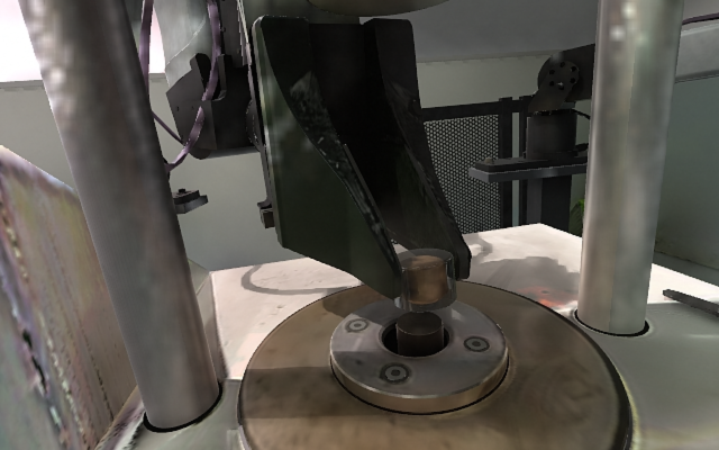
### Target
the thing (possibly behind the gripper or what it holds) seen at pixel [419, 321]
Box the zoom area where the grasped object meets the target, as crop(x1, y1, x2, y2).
crop(370, 240, 490, 360)
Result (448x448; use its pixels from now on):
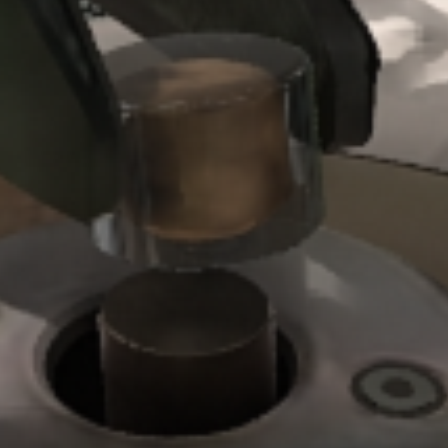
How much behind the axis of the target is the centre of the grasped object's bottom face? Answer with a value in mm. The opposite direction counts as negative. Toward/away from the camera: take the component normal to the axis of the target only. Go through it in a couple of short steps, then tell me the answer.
Bottom at (203, 219), target at (184, 304)
Gap along the axis ≈ 10.4 mm
Pushed straight on, it lands at (208, 309)
Its miss has a component of 5.0 px toward the viewer
Scale that way ≈ 5.02 px/mm
Offset = 5.0 / 5.02 = 1.0 mm
=> -1.0
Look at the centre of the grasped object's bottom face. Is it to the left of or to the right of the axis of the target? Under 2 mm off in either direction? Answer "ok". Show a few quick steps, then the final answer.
Bottom at (203, 219), target at (184, 304)
Gap along the axis ≈ 10.4 mm
Pushed straight on, it lands at (208, 309)
Its miss has a component of 24.0 px to the right
Scale that way ≈ 9.56 px/mm
Offset = 24.0 / 9.56 = 2.5 mm
=> right
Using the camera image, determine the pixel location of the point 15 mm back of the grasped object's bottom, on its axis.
(187, 81)
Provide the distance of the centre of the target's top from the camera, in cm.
14.6 cm
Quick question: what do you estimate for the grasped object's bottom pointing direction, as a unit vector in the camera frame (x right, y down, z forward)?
[0.14, 0.97, 0.18]
